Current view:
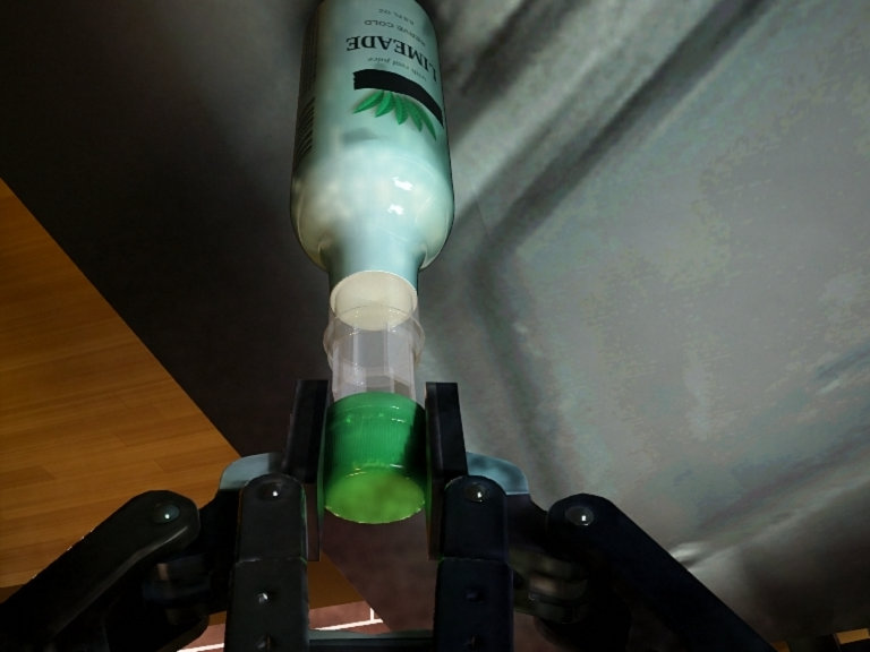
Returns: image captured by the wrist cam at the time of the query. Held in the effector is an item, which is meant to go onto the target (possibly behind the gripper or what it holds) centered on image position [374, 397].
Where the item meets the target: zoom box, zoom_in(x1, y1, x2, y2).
zoom_in(280, 350, 490, 560)
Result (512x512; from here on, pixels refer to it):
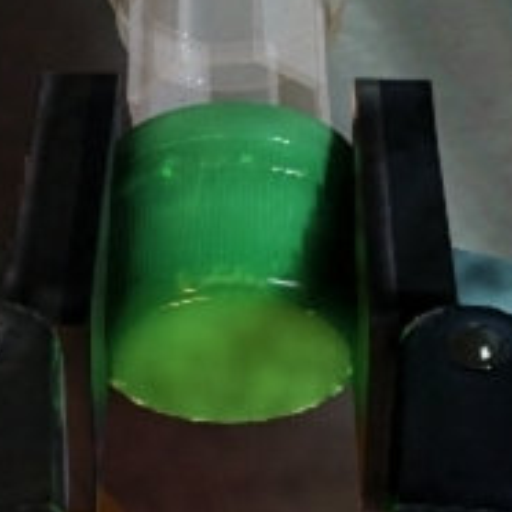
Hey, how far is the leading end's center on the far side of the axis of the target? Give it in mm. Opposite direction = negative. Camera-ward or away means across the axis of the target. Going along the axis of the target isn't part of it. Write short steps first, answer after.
Leading end at (232, 178), target at (230, 116)
Gap along the axis ≈ 8.8 mm
Pushed straight on, it lands at (231, 104)
Its miss has a component of 12.2 px toward the camera
Scale that way ≈ 6.14 px/mm
Offset = 12.2 / 6.14 = 2.0 mm
So: -2.0
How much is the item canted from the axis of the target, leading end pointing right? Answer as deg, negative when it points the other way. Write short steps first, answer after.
Leading end at (232, 178)
10 mm back along its center line: (232, 268)
If it were straight, that would be at (233, 268)
The difference has a component of 1.0 px left
At about 10.91 px/mm, that's 1.0 / 10.91 = 0.1 mm
Its tail end leans asin(0.1 / 10) = 1° that way, so its leading end points right
So: 1
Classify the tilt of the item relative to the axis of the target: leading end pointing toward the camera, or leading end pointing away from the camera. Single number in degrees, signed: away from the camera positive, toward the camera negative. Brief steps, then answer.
If it were straight, the item would be seen about 55° from end-on
It's seen about 55° from end-on
Its tail end leans 55 - 55 = 0°
So: 0
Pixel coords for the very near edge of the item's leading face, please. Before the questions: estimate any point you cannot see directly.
(231, 98)
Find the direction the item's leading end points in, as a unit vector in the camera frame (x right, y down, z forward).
[-0.05, -0.75, 0.66]
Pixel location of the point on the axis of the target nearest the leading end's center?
(231, 190)
